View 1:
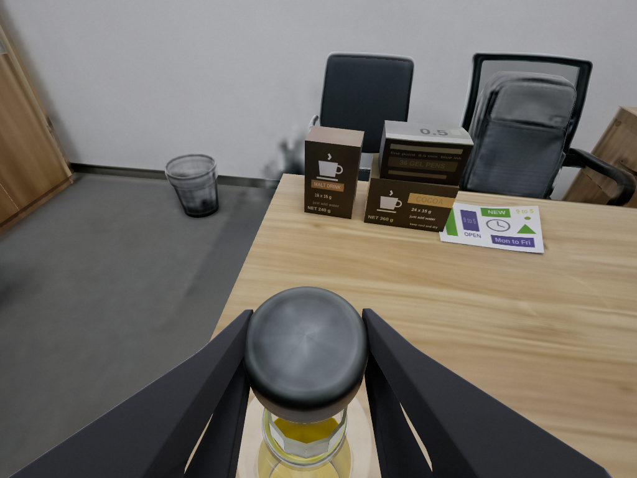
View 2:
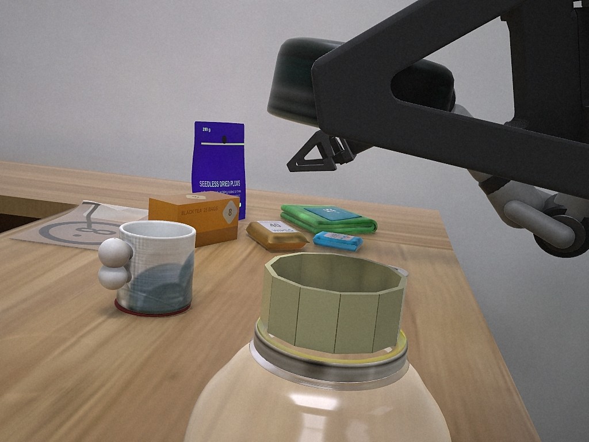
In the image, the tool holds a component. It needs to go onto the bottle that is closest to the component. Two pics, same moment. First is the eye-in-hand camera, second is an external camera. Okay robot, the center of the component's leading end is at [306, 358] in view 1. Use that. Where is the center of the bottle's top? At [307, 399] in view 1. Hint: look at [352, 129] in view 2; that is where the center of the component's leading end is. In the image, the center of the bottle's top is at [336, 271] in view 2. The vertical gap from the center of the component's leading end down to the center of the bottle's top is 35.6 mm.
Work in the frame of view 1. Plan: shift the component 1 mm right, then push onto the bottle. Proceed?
No. Tilt the component's rear end 6 deg farther from the camera, pivoting on its lower end. Then make that move, and push it straight on.
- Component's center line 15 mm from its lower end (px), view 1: [305, 339]
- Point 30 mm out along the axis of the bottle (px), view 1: [308, 365]
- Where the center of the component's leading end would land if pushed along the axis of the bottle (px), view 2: [336, 272]
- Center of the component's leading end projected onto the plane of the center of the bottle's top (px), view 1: [305, 400]
